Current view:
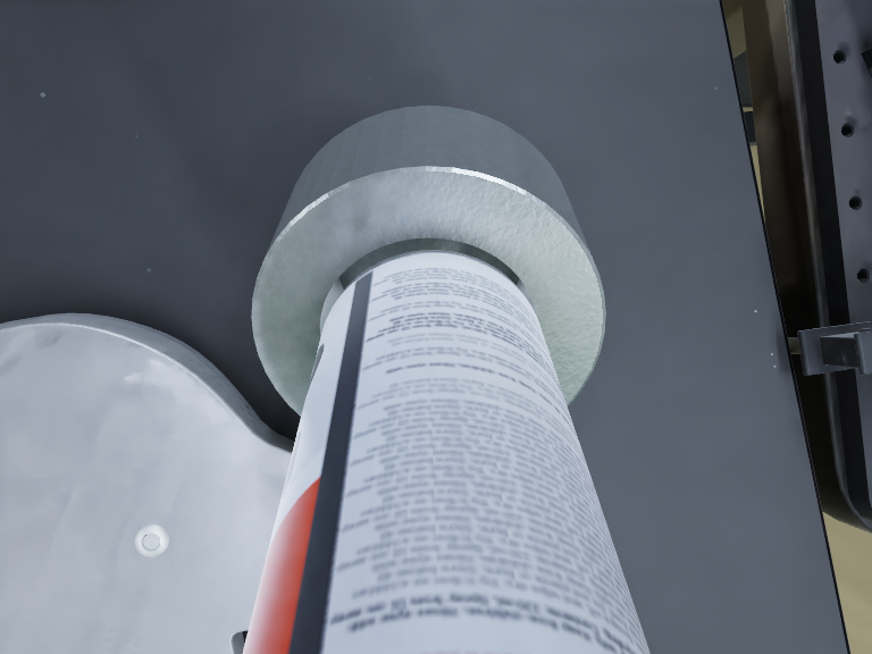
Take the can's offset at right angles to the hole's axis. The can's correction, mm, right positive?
-1 mm
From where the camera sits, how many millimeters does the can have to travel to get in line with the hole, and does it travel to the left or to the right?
1 mm, to the left
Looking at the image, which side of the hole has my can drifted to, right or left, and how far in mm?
Right, 1 mm
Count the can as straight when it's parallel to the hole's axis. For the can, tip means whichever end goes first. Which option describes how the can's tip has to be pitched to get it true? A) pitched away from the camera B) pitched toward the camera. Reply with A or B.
B
